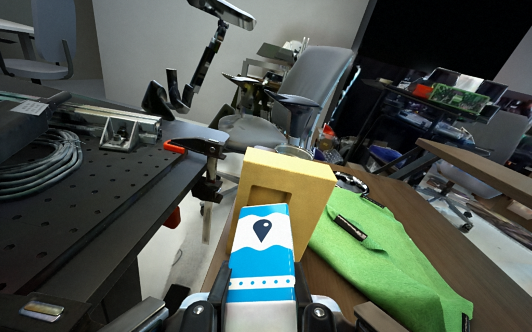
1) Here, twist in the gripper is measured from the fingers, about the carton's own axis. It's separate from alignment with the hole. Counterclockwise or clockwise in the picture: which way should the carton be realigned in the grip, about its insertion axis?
clockwise

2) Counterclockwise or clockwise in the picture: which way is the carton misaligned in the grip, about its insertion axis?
counterclockwise

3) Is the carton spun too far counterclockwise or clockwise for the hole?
Counterclockwise
